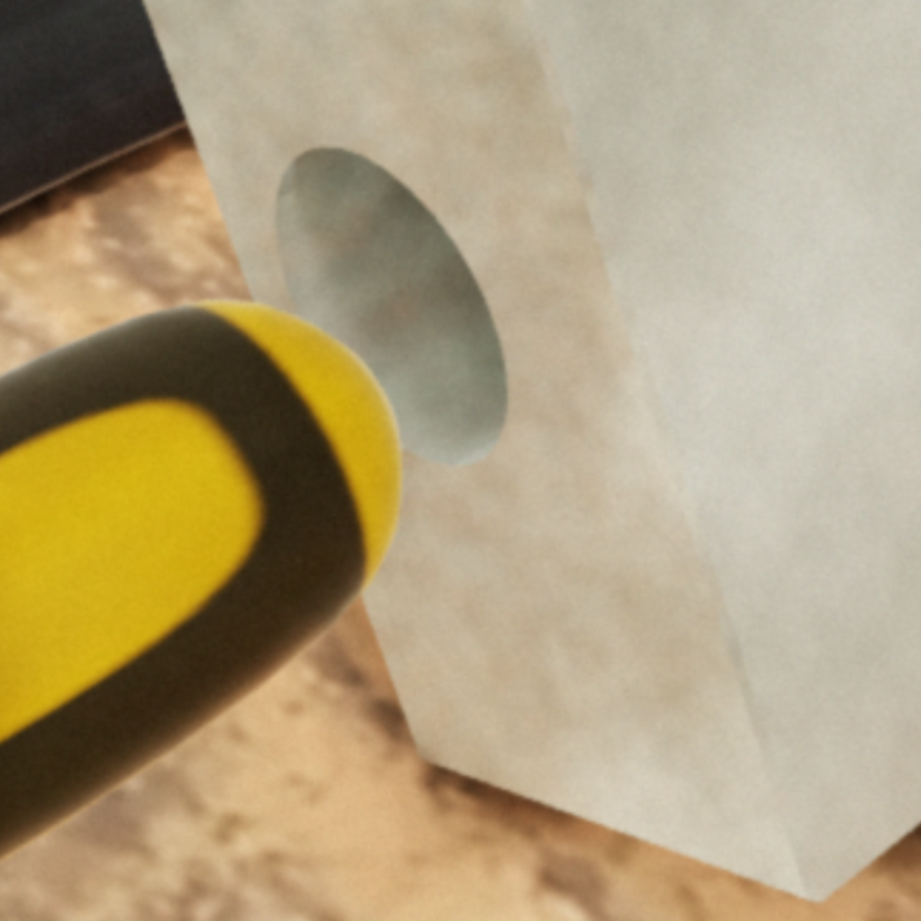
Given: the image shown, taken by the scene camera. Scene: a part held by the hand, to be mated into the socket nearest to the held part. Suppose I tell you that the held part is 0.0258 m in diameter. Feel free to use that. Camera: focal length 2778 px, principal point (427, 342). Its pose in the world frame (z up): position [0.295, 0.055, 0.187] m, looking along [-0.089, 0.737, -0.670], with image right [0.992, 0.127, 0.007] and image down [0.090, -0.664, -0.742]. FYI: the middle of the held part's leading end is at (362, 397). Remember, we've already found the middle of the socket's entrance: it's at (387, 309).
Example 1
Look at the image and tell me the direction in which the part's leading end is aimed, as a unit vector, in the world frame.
[0.67, 0.74, 0.01]
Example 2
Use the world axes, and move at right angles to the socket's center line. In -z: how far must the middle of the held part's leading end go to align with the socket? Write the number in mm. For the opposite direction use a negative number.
11
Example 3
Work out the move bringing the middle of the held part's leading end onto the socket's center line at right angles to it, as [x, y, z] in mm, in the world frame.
[-11.3, 9.9, -11.0]
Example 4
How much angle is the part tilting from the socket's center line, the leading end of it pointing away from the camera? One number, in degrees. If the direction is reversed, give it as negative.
-1
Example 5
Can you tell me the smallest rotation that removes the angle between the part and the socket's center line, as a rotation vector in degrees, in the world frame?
[0, 0, 1]
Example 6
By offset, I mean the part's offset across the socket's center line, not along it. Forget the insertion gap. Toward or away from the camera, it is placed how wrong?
Too much toward the camera
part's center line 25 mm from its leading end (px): (53, 579)
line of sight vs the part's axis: 63°
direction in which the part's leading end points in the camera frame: [0.76, -0.44, 0.48]
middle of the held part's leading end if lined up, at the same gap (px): (228, 400)
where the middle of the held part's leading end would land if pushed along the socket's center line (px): (529, 298)
